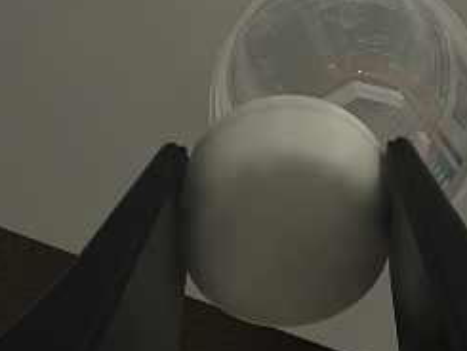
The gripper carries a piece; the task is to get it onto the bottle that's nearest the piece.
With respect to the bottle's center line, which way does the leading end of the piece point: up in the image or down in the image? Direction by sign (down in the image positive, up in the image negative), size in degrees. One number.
-17
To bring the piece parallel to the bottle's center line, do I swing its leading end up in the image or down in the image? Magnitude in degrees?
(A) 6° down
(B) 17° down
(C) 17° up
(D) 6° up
B
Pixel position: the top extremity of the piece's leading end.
[287, 94]
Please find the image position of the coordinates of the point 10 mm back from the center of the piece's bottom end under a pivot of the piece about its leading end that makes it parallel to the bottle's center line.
[286, 209]
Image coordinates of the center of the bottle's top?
[366, 153]
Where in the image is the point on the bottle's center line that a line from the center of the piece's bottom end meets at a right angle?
[387, 215]
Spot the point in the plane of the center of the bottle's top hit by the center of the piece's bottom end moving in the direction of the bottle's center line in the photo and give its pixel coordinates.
[289, 132]
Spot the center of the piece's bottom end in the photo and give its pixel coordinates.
[287, 188]
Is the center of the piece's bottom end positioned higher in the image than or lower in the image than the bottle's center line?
Higher
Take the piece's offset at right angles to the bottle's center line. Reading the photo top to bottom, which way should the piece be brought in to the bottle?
Toward the bottom
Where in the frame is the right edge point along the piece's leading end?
[390, 187]
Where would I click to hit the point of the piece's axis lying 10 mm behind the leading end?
[286, 231]
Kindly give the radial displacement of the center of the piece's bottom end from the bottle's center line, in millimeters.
14.4 mm
